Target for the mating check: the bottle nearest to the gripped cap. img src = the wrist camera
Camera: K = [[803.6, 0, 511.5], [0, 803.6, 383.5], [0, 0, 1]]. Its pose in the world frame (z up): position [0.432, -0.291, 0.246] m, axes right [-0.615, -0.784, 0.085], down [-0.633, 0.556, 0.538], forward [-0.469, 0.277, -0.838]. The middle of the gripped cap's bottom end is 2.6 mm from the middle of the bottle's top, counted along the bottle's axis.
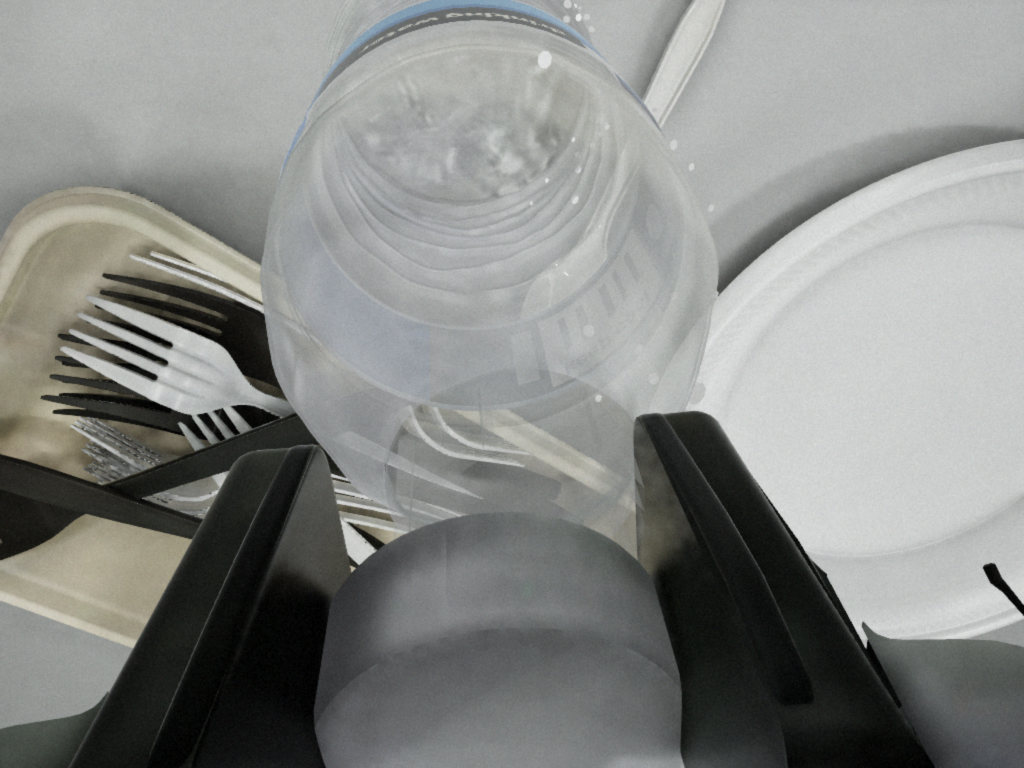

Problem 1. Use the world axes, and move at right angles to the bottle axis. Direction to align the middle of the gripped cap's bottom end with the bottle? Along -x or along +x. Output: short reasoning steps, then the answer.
Move right ≈ 3.3 mm, along [-0.56, -0.83, 0.00]
Move farther from the camera ≈ -7.3 mm, along [-0.83, 0.56, 0.00]
x: 3.3 × -0.56 + -7.3 × -0.83 = 4.2 mm
Answer: +x
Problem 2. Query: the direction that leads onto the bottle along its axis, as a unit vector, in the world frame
[0.00, 0.00, -1.00]
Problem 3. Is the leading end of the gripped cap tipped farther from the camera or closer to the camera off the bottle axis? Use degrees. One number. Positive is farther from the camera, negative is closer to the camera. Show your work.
If it were straight, the gripped cap would be seen about 50° from end-on
It's seen about 50° from end-on
Its rear end leans 50 - 50 = 0°
Answer: 0
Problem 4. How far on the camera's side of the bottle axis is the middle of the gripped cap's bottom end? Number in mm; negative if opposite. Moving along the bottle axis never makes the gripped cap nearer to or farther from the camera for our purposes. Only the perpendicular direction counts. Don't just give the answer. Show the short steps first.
Leading end at [494, 632], bottle at [523, 546]
Gap along the axis ≈ 2.6 mm
Pushed straight on, it lands at [492, 609]
Its miss has a component of 58.7 px farther from the camera
Scale that way ≈ 8.02 px/mm
Offset = 58.7 / 8.02 = 7.3 mm
Answer: -7.3
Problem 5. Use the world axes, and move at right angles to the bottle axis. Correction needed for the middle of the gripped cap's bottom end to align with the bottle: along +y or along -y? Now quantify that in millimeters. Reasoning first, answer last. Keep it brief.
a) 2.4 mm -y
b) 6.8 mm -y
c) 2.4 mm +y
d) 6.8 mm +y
Move right ≈ 3.3 mm, along [-0.56, -0.83, 0.00]
Move farther from the camera ≈ -7.3 mm, along [-0.83, 0.56, 0.00]
y: 3.3 × -0.83 + -7.3 × 0.56 = -6.8 mm
Answer: b
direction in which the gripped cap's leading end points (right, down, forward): [-0.08, -0.55, 0.83]
